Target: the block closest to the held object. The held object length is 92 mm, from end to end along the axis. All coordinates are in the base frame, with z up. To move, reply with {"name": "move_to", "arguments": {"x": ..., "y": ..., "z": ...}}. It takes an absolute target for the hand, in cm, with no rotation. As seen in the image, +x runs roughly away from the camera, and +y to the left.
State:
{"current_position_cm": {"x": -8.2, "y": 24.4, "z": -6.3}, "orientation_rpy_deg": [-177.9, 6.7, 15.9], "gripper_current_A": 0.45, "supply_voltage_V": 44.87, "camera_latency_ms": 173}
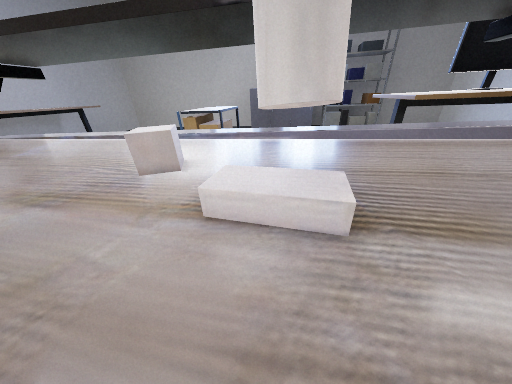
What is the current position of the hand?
{"x": -8.2, "y": 24.4, "z": -6.3}

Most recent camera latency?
173 ms

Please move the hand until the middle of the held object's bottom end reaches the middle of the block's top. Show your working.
Now at {"x": -8.2, "y": 24.4, "z": -6.3}
Move by {"x": -0.1, "y": 0.9, "z": -2.9}
x: -8.2 - 0.1 = -8.3
y: 24.4 + 0.9 = 25.3
z: -6.3 - 2.9 = -9.2
So: {"name": "move_to", "arguments": {"x": -8.3, "y": 25.3, "z": -9.2}}
